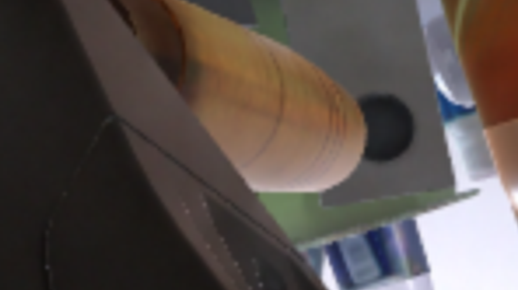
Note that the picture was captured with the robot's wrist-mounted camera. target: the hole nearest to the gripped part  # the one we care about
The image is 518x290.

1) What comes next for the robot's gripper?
Tilt the gripped part's rear end 10° right and 4° down in the image, pivoting on its leading end. Shift the gripped part 2.2 mm right and 7.3 mm up in the image. Then slide it straight in.
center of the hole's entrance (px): (377, 127)
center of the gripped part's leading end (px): (307, 134)
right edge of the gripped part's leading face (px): (366, 132)
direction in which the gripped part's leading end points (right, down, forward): [0.47, 0.18, 0.87]
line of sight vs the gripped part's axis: 17°

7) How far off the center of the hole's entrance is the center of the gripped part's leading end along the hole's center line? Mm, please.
Hard to tell when looking along the axis: about 187 to 230 mm. A look from the side would settle it.
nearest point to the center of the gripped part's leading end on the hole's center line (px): (319, 93)
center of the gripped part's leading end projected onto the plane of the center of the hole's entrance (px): (371, 148)
